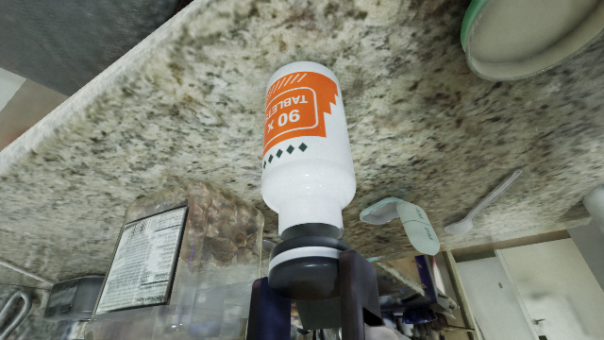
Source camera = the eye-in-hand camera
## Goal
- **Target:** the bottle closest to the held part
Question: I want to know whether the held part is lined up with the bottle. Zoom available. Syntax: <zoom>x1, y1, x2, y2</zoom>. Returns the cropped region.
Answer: <zoom>260, 190, 380, 310</zoom>
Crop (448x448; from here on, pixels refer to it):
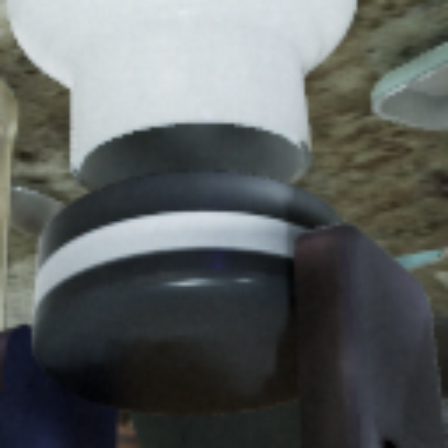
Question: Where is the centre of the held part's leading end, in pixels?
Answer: (193, 249)
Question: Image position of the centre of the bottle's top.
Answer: (191, 167)
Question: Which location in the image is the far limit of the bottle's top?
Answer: (193, 207)
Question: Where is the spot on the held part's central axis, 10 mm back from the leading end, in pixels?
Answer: (196, 326)
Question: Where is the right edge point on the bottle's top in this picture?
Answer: (313, 160)
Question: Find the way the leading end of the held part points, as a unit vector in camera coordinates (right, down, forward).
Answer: [-0.02, -0.72, 0.69]
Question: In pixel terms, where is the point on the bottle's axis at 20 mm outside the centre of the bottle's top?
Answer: (200, 327)
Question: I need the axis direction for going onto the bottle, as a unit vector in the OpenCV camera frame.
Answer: [-0.04, -0.83, 0.55]
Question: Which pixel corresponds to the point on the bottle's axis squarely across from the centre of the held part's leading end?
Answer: (195, 239)
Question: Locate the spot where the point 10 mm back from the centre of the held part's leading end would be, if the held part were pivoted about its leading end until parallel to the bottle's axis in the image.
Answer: (198, 330)
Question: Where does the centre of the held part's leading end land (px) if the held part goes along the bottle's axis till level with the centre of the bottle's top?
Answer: (189, 178)
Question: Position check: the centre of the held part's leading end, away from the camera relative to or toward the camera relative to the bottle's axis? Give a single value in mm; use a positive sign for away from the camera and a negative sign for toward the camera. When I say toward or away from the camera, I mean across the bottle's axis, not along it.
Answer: 4.1
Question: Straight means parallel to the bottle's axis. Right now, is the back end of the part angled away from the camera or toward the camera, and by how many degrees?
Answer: Toward the camera, 10.3 degrees
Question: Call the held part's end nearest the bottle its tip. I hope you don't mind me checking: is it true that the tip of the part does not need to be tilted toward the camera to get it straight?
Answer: No
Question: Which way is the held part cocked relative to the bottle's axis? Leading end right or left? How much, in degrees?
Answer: Right, 0.7 deg
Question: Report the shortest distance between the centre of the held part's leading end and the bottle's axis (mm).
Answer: 4.1 mm
